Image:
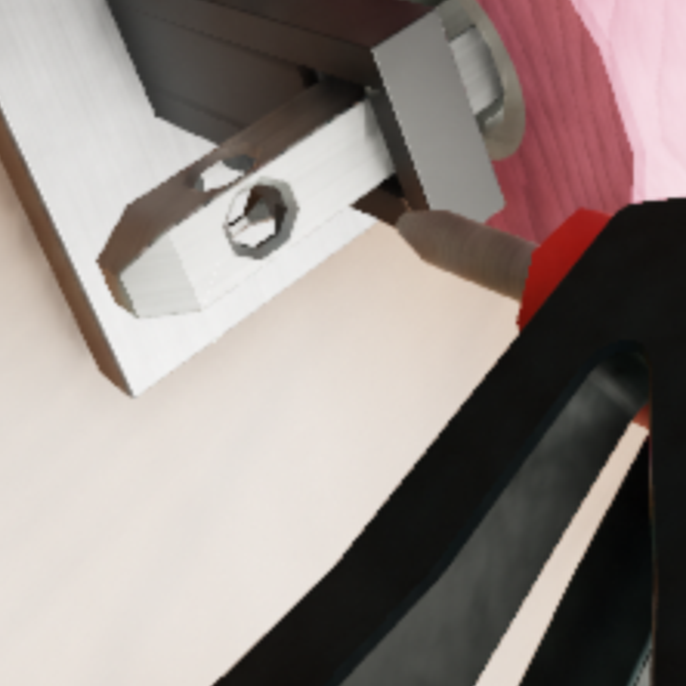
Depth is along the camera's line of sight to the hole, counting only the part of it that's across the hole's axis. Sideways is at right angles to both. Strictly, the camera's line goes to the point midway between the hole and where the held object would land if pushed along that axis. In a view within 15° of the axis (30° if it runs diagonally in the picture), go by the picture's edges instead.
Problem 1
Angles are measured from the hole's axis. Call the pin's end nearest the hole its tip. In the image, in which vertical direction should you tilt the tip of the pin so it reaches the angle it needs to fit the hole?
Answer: Up

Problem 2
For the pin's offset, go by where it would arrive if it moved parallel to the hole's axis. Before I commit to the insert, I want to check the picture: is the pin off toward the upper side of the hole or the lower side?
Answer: It's off toward the upper side in the picture.

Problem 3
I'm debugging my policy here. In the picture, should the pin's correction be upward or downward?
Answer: Downward

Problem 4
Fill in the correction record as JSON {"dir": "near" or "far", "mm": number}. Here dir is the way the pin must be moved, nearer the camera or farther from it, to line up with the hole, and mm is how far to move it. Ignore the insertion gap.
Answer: {"dir": "near", "mm": 4.1}
